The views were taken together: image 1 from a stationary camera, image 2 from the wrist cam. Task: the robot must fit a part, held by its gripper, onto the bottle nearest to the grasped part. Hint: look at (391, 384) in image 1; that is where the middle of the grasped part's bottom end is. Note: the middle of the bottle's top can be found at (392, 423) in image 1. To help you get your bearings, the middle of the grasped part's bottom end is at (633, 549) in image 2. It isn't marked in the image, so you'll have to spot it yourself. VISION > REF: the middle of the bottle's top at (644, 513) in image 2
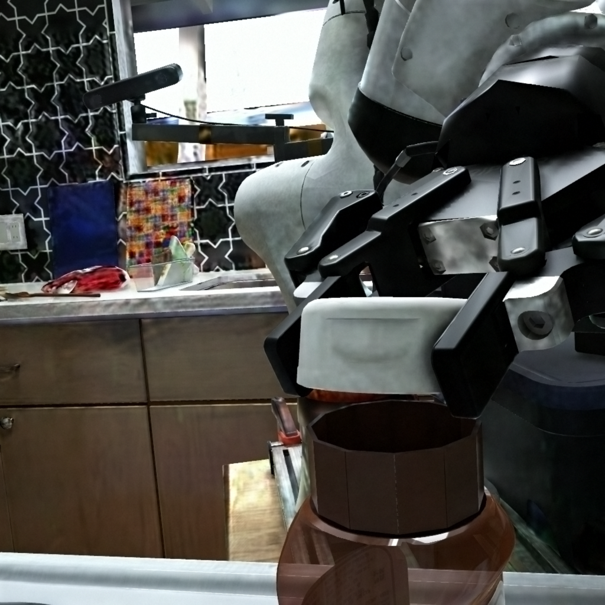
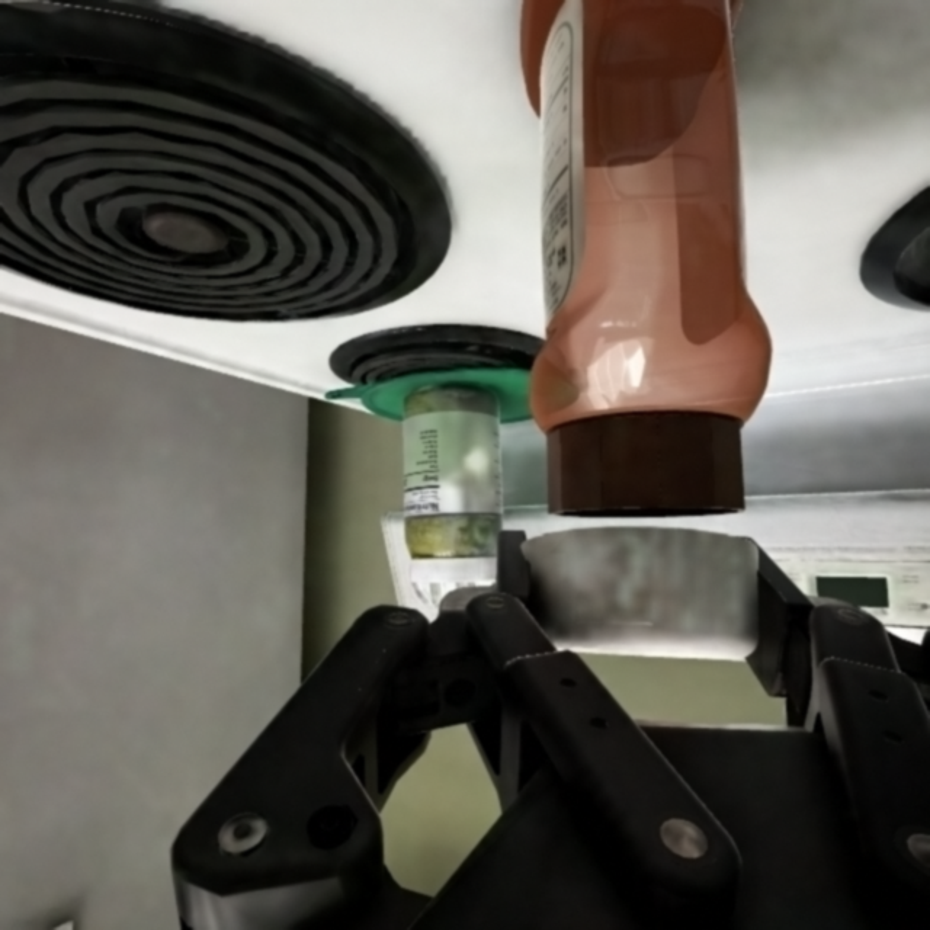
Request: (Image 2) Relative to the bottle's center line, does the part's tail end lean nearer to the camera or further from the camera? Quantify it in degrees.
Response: nearer, 10.0°
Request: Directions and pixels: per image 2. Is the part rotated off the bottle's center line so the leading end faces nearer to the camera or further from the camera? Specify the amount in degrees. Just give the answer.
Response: further, 10.0°
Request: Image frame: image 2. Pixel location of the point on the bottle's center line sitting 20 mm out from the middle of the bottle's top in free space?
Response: (646, 594)
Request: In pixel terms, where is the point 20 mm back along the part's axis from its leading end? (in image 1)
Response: (391, 314)
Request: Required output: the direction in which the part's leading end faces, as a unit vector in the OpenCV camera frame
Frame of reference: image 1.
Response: [-0.01, 1.00, -0.03]
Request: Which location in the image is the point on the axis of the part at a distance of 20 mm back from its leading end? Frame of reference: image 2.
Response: (635, 635)
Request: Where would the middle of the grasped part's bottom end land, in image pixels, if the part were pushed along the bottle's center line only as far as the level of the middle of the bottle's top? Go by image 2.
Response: (632, 512)
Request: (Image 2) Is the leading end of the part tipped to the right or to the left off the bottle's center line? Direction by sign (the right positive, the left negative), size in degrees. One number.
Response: 0.2
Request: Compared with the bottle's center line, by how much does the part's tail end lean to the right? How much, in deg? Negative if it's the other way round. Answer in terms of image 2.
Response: -0.2
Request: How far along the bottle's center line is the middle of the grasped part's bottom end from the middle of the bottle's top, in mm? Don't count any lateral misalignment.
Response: 8.9 mm
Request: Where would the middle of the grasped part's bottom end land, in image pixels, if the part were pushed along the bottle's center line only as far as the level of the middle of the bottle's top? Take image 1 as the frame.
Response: (393, 414)
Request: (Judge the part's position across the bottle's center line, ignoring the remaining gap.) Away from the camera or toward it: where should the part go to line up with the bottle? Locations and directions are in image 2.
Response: Away from it
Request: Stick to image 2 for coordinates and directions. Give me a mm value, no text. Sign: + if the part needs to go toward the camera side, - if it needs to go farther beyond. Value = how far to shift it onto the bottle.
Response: -7.8
